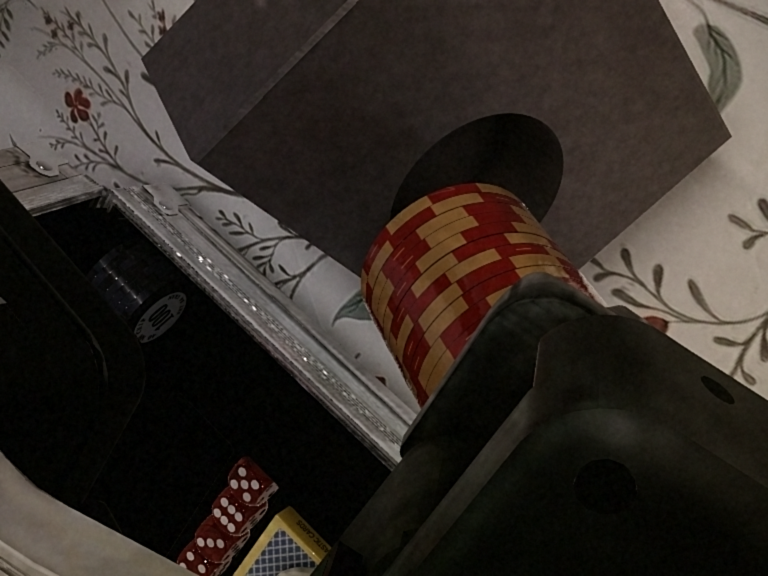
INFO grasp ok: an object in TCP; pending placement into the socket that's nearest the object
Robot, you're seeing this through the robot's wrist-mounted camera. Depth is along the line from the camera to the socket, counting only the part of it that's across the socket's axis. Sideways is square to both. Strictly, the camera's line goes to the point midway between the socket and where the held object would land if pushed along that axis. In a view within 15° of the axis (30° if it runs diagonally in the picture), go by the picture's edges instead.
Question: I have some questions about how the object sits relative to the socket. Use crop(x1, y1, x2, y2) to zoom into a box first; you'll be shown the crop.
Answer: crop(130, 0, 600, 470)
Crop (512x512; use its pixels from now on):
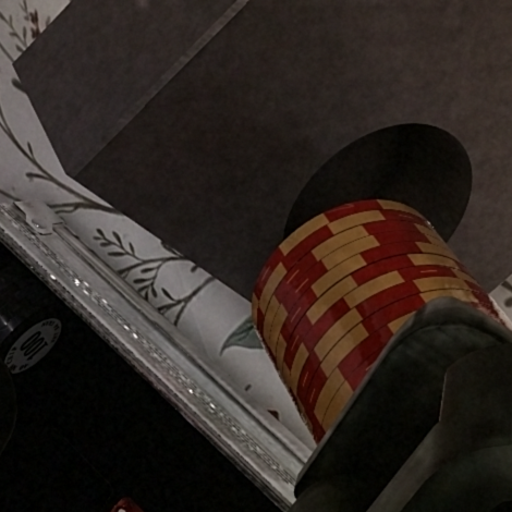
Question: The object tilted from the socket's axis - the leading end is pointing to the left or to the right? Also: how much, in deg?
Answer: 1° right
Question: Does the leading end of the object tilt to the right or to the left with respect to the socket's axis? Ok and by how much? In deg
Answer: 1° right
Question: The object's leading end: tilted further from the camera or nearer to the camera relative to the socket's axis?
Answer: further
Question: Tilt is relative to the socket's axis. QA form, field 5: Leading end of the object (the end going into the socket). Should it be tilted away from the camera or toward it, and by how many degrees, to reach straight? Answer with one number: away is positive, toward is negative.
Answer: -4°
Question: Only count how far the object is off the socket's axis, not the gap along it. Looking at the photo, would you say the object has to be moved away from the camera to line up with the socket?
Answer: Yes
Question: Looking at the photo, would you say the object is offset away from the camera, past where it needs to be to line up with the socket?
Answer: No
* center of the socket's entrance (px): (379, 217)
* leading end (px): (347, 285)
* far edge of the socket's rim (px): (418, 270)
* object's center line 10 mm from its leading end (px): (368, 318)
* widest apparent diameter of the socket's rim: 216 px
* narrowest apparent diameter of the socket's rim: 142 px
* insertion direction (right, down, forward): [-0.41, -0.64, 0.65]
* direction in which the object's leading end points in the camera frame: [-0.35, -0.62, 0.70]
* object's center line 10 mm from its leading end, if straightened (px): (371, 318)
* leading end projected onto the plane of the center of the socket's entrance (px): (309, 234)
